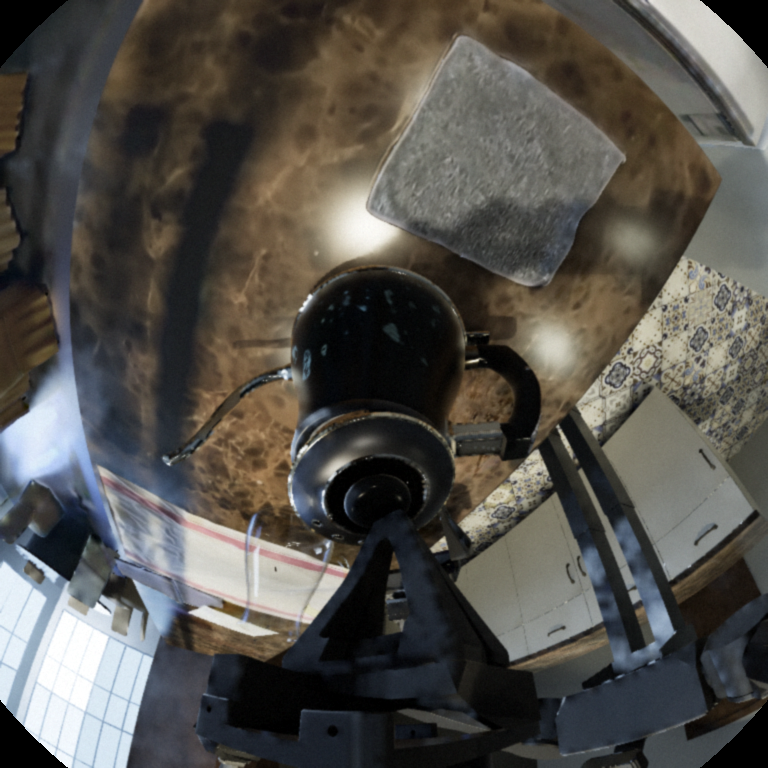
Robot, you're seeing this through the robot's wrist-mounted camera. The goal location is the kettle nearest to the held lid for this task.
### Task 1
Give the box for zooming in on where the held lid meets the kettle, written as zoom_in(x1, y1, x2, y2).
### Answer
zoom_in(310, 320, 570, 580)
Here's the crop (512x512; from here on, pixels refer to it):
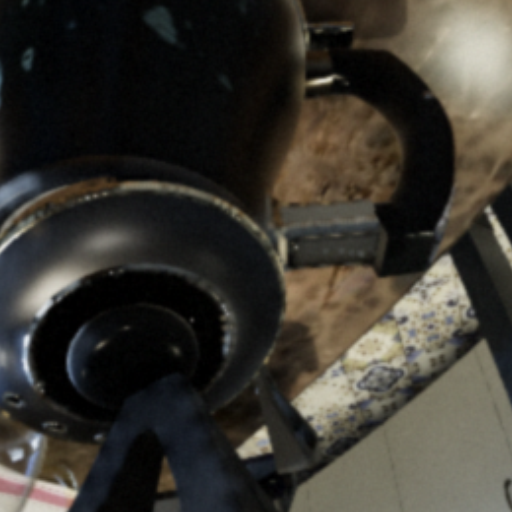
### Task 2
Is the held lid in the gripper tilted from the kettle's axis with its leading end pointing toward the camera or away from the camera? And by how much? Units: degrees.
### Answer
away, 12°
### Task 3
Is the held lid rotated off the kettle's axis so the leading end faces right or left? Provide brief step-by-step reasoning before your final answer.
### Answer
Leading end at (117, 297)
20 mm back along its center line: (130, 348)
If it were straight, that would be at (113, 359)
The difference has a component of 16.5 px right
At about 4.35 px/mm, that's 16.5 / 4.35 = 3.8 mm
Its tail end leans asin(3.8 / 20) = 11° that way, so its leading end points left
Final answer: left
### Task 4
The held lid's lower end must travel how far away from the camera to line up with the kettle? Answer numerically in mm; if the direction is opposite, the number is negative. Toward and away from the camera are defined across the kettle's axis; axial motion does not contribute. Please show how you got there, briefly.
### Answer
Leading end at (117, 297), kettle at (116, 292)
Gap along the axis ≈ 17.8 mm
Pushed straight in, it lands at (121, 249)
Its miss has a component of 43.4 px toward the camera
Scale that way ≈ 2.48 px/mm
Offset = 43.4 / 2.48 = 17.5 mm
Final answer: 17.5
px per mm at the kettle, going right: 3.5
